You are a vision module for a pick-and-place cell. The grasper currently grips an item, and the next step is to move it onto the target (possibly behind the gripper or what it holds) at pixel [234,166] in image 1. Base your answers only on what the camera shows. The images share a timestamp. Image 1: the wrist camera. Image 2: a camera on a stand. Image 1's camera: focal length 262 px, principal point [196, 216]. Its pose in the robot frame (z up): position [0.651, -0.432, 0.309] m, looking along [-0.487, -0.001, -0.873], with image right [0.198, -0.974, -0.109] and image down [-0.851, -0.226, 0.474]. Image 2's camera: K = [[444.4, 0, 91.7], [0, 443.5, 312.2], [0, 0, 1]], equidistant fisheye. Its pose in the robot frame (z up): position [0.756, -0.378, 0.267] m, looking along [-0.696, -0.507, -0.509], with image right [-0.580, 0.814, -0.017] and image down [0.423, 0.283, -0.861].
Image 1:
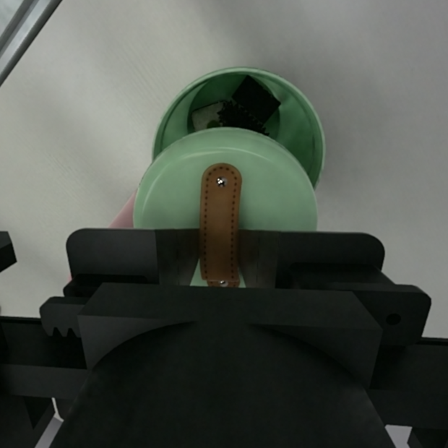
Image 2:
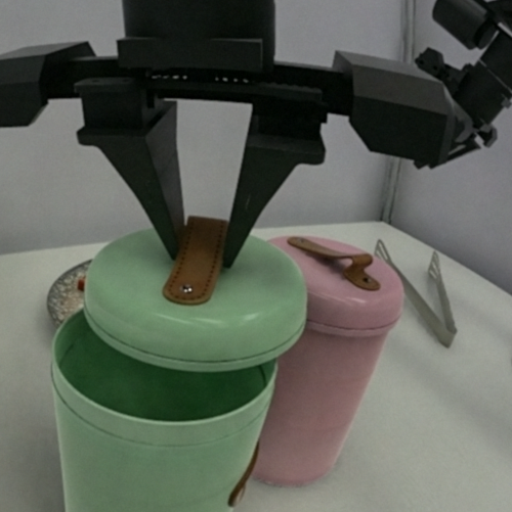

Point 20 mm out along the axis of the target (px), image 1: [235, 177]
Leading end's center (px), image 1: [222, 218]

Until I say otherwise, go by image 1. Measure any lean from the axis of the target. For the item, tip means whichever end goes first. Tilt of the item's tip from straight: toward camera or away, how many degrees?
Away, 3°

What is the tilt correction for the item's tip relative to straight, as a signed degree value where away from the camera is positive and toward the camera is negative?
-3°

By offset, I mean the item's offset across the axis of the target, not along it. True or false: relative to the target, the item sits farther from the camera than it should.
True
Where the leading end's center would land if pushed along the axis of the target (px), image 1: [222, 213]
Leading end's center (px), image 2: [195, 300]
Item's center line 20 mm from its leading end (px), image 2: [197, 264]
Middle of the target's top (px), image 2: [165, 343]

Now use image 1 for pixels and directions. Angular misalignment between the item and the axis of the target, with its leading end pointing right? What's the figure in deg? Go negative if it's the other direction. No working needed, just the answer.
-2

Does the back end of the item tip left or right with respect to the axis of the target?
Right
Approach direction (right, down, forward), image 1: [0.11, -0.47, 0.87]
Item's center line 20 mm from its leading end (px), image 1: [222, 233]
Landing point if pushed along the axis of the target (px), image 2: [194, 312]
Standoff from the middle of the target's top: 7.0 mm

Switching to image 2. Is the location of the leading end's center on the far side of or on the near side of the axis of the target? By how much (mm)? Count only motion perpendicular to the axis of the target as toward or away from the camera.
31.1 mm to the far side
